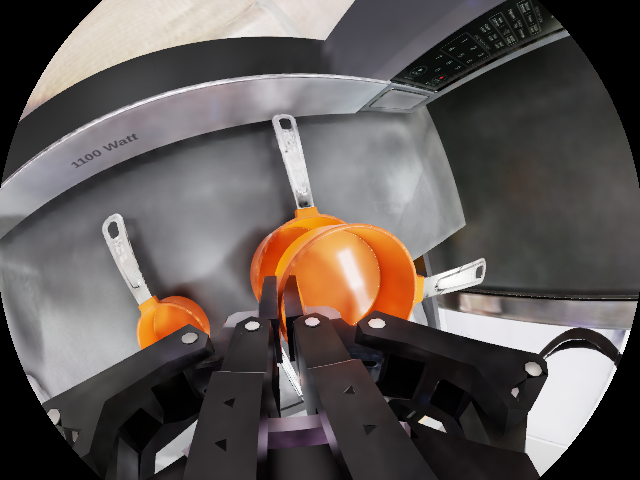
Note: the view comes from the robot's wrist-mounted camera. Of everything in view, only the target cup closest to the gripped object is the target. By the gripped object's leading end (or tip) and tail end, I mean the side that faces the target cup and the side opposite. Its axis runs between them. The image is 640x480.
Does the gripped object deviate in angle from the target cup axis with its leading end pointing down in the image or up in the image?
up

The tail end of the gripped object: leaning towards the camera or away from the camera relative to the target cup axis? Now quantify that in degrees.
towards, 6°
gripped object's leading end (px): (332,283)
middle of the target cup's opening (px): (321,279)
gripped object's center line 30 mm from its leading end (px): (352,300)
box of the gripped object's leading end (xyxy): [274, 225, 382, 335]
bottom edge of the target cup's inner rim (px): (306,338)
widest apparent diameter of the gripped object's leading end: 114 px
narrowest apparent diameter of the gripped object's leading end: 104 px
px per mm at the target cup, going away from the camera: 1.3
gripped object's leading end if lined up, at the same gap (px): (333,281)
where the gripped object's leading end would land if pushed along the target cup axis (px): (320,280)
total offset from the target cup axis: 1.5 mm
